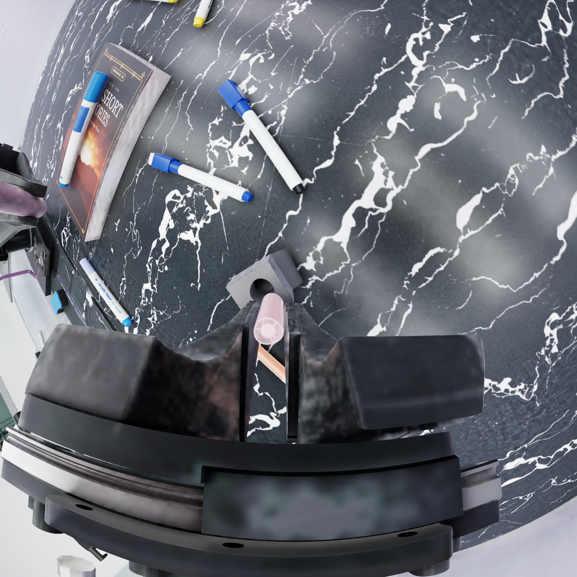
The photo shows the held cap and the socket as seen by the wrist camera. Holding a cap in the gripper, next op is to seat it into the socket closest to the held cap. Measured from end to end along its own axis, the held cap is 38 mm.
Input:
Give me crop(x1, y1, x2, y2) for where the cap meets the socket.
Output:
crop(210, 240, 310, 340)
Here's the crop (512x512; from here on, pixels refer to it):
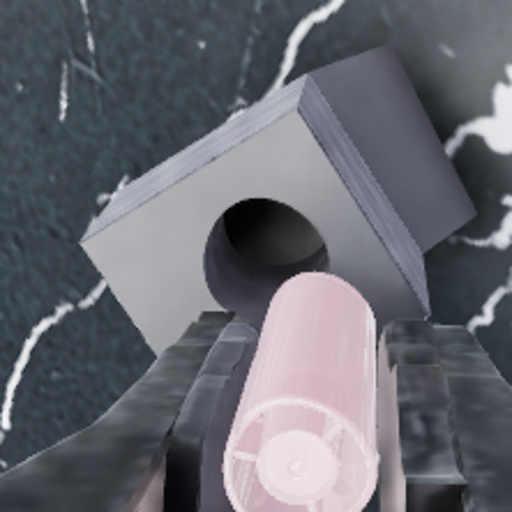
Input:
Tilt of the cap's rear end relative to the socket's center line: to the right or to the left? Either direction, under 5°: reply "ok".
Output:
ok
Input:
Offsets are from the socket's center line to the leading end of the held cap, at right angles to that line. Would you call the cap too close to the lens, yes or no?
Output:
No
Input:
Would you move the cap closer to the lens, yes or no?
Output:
Yes
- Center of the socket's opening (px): [264, 261]
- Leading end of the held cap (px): [319, 325]
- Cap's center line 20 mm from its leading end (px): [309, 390]
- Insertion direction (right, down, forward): [-0.02, -0.26, 0.97]
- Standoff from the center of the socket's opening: 0.3 cm
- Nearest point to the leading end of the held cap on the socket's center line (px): [262, 267]
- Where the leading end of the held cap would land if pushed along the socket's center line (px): [319, 318]
